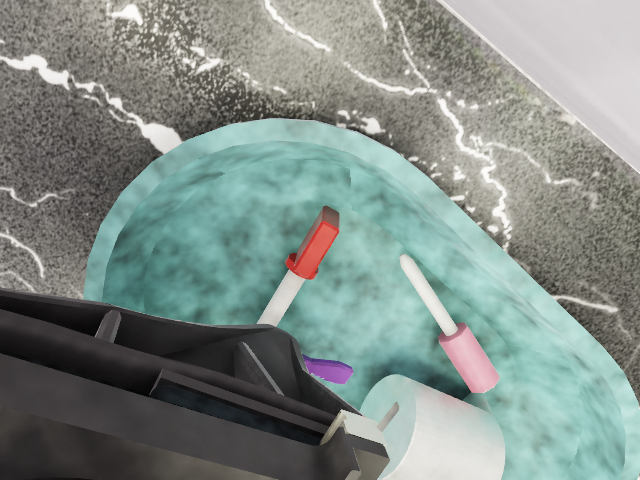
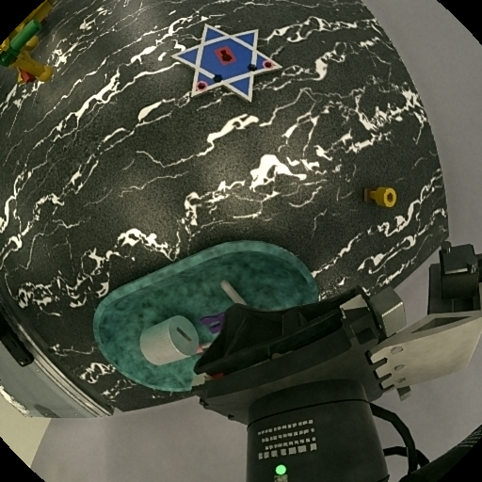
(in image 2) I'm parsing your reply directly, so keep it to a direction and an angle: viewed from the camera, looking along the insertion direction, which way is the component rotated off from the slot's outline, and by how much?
counterclockwise 3°
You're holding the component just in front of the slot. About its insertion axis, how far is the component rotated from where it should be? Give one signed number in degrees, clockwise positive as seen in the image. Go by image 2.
-3°
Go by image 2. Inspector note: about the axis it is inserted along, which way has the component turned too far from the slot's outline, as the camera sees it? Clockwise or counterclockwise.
counterclockwise
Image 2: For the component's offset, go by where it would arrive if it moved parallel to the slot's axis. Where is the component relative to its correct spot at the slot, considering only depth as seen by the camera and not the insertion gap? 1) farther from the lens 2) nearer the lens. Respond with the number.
1
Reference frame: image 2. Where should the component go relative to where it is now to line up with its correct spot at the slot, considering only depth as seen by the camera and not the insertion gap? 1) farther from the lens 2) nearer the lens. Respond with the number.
2
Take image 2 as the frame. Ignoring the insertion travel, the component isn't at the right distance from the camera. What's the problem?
It's too far from the camera.
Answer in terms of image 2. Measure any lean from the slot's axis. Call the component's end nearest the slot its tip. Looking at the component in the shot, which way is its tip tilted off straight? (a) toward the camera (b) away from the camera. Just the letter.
a
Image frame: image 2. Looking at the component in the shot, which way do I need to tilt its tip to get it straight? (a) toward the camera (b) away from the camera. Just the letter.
b
